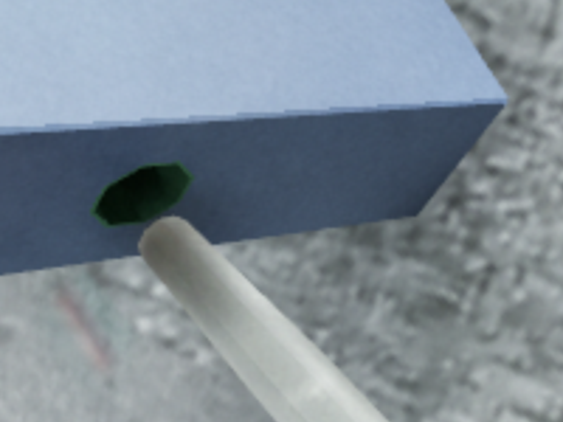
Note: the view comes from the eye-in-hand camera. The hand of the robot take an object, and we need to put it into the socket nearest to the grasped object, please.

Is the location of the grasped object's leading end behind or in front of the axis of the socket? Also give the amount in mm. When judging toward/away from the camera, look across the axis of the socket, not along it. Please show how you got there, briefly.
Leading end at (159, 233), socket at (142, 194)
Gap along the axis ≈ 1.1 mm
Pushed straight in, it lands at (155, 226)
Its miss has a component of 34.0 px away from the viewer
Scale that way ≈ 4.04 px/mm
Offset = 34.0 / 4.04 = 8.4 mm
Answer: 8.4 mm behind

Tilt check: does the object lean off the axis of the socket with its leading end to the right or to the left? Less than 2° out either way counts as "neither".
Left
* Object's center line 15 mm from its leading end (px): (237, 318)
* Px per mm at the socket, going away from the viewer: 4.2
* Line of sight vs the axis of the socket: 62°
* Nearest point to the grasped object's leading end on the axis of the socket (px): (147, 202)
